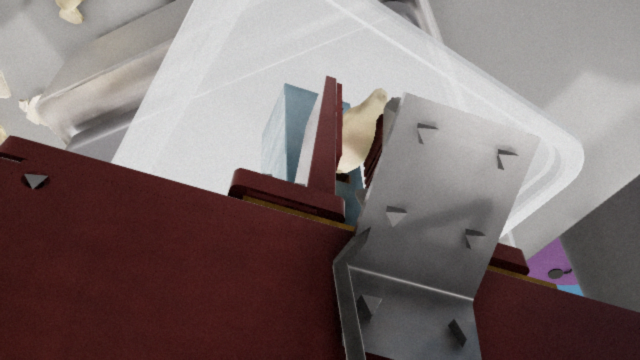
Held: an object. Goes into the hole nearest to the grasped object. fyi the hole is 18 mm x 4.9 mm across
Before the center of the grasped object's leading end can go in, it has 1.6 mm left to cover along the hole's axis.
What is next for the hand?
Tilt the object's rear end 8.2° toward the camera, pivoting on its leading end. Turn it 5.2° counterclockwise, as seen from its rear end. Shift the object 1.8 mm left and 1.6 mm toward the camera. Then slide it straight in.
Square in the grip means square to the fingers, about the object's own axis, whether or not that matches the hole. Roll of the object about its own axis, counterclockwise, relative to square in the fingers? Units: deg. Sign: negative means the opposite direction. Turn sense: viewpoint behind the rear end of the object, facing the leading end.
2.0
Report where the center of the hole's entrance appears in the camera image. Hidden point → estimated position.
(327, 173)
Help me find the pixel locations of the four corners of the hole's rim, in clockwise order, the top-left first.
(303, 162), (348, 174), (350, 183), (304, 171)
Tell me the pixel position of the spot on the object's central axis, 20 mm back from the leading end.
(361, 126)
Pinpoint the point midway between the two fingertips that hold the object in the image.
(353, 114)
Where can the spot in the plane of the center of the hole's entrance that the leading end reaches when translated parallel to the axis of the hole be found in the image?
(332, 173)
